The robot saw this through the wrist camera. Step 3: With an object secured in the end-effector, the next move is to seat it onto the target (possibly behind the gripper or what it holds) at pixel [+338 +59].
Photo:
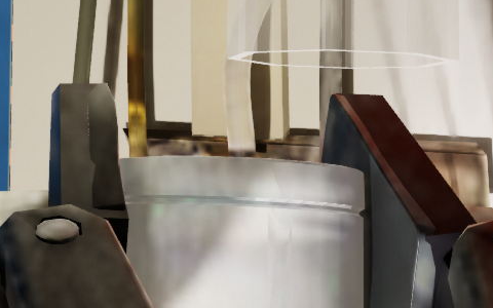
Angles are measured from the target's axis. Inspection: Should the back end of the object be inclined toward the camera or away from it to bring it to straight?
The back end should be inclined 5° away from the camera.
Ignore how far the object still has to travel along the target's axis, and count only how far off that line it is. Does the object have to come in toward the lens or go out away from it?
in
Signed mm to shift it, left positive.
-12.4 mm
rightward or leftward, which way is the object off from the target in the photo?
leftward
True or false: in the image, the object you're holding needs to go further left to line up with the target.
False
